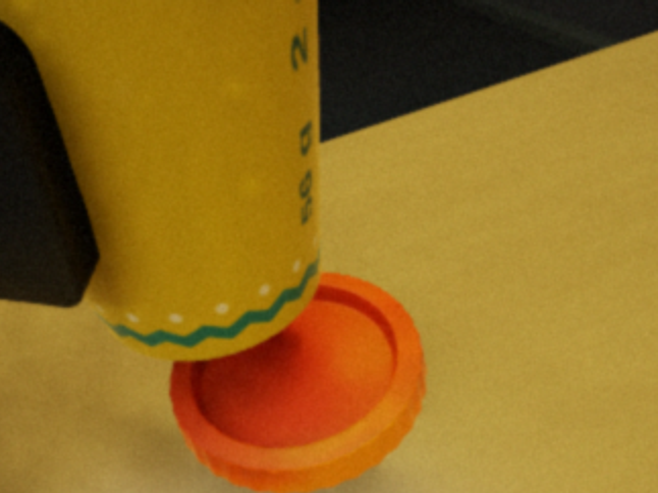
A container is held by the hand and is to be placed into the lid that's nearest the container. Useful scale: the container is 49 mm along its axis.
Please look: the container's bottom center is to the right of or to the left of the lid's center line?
left

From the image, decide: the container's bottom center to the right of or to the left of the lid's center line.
left

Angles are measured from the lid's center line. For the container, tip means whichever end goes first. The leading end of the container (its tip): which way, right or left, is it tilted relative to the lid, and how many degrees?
Left, 3°

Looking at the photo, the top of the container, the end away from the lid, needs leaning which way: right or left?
left

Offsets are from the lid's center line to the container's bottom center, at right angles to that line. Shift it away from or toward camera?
Toward

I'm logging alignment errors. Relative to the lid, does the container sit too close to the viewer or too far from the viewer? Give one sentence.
It sits too far from the viewer.
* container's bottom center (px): (212, 280)
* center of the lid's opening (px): (290, 354)
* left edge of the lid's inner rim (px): (191, 390)
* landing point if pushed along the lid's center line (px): (245, 357)
